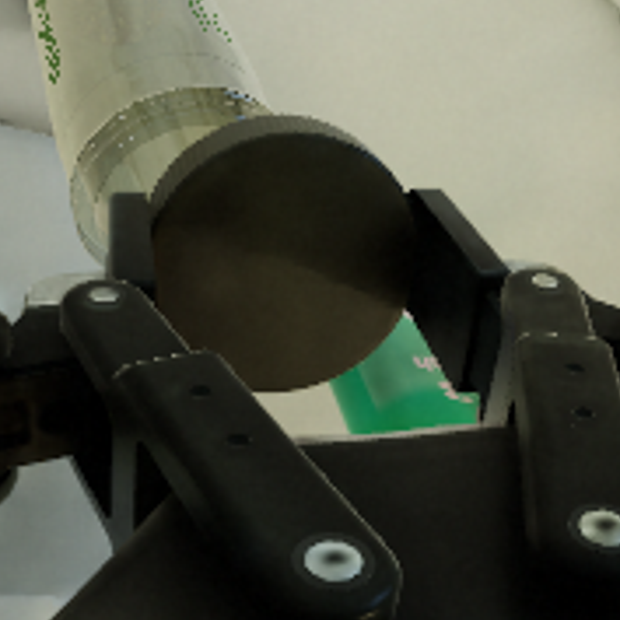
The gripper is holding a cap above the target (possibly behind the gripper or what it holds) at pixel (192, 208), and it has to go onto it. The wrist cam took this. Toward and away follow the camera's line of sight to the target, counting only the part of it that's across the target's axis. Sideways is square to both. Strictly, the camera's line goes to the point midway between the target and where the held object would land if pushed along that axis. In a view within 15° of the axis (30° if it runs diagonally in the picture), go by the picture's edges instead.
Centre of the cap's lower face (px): (272, 244)
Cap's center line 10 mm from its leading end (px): (282, 265)
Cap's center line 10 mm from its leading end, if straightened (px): (288, 282)
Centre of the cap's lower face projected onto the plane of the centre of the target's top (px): (253, 202)
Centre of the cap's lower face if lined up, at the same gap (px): (208, 251)

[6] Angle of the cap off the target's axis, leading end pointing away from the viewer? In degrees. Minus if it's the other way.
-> 23

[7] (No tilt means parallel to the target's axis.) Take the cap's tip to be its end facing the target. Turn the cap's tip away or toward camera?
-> toward

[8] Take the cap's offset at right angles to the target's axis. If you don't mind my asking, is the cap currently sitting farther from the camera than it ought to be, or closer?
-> farther

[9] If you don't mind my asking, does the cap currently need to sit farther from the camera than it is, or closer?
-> closer
